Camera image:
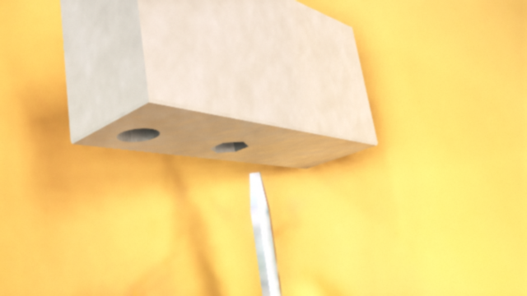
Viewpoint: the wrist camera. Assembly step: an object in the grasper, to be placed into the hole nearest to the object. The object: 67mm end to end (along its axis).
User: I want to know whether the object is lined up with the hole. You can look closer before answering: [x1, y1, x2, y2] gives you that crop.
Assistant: [160, 66, 390, 296]
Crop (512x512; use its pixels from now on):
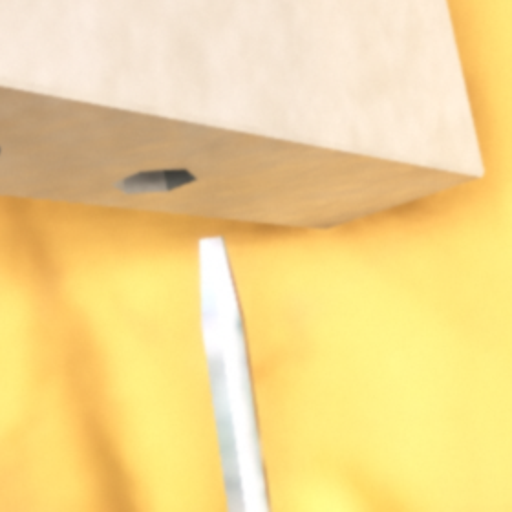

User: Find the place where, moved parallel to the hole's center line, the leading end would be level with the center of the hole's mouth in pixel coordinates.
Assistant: (202, 180)

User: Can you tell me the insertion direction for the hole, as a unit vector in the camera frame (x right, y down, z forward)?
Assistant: [-0.16, -0.95, 0.25]

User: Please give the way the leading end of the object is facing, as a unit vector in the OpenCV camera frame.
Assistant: [-0.14, -0.99, 0.05]

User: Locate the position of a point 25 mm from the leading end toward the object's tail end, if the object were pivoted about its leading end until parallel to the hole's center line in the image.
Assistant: (254, 504)

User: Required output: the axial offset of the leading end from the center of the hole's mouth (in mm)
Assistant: 5.8 mm

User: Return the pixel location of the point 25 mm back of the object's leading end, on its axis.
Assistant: (248, 499)

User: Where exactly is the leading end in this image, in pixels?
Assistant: (211, 237)

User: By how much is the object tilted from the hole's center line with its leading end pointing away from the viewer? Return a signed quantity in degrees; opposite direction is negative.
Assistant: -11.9

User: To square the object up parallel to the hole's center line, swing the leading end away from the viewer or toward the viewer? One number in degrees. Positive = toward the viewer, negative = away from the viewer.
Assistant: -11.9

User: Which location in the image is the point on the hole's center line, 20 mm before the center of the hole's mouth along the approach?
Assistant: (186, 391)

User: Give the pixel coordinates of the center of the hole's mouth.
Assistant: (154, 181)

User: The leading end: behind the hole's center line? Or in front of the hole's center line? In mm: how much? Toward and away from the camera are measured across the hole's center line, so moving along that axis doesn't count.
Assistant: Behind, 2.1 mm

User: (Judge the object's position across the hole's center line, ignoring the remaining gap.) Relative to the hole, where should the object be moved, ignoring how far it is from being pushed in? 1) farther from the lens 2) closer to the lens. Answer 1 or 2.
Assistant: 2
